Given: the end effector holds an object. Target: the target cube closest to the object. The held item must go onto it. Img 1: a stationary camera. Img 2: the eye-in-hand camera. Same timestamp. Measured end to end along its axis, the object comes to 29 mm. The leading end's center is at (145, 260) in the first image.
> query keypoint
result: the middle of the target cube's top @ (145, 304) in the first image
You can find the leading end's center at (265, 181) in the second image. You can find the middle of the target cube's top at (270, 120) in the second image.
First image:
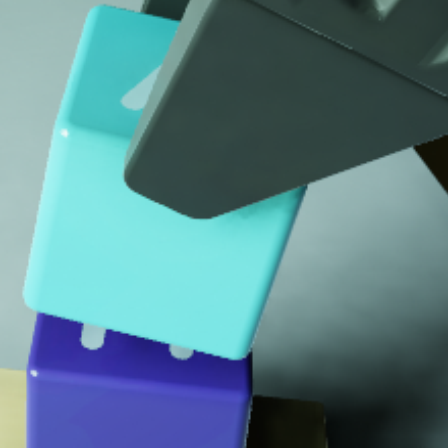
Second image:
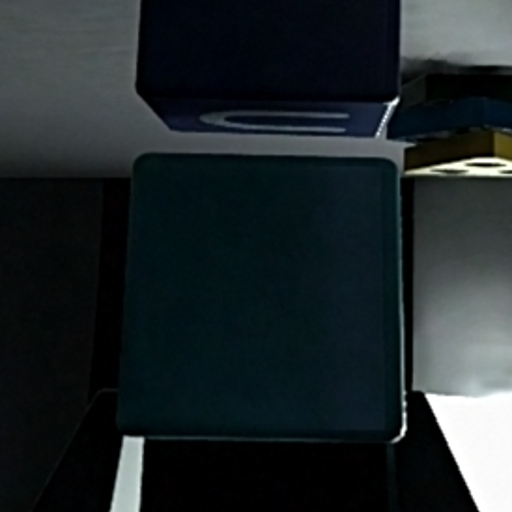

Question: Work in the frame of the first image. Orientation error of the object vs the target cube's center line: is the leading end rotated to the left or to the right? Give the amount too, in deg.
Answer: 7.8 degrees left

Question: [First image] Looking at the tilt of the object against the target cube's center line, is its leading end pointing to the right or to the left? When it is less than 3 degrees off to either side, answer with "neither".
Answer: left

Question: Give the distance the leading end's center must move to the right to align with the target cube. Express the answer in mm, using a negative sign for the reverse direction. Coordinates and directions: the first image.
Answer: 0.4

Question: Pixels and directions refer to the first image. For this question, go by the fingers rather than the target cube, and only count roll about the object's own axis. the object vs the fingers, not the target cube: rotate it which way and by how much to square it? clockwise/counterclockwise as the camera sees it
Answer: counterclockwise, 3.4°

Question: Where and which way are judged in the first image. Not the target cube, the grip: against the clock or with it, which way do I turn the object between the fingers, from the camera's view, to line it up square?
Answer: against

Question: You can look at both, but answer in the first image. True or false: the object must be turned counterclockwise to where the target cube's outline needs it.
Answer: True

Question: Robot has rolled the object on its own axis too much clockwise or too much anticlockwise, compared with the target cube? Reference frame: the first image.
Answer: clockwise

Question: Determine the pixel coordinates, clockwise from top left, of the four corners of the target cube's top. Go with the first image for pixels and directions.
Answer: (52, 224), (251, 244), (254, 398), (23, 372)

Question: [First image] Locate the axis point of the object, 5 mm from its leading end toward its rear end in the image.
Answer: (152, 233)

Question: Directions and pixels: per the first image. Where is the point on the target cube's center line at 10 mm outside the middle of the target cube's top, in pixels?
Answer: (149, 248)

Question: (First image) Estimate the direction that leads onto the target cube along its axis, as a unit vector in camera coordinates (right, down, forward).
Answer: [-0.01, 0.85, 0.52]

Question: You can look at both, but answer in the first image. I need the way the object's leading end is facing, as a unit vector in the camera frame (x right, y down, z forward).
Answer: [-0.14, 0.82, 0.55]

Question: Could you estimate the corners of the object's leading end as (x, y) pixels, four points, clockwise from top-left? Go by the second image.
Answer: (131, 148), (402, 154), (372, 208), (155, 204)

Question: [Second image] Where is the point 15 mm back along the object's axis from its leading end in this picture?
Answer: (262, 308)

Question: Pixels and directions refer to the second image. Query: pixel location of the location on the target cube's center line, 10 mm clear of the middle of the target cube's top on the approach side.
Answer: (267, 202)

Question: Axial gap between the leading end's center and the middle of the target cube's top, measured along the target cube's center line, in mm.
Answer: 7.5 mm

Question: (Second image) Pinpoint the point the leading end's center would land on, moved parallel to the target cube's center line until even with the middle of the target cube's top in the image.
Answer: (267, 120)

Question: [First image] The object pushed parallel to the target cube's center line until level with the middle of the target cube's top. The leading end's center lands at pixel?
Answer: (142, 302)

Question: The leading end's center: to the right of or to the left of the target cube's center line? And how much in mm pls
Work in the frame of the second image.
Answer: 0.4 mm left
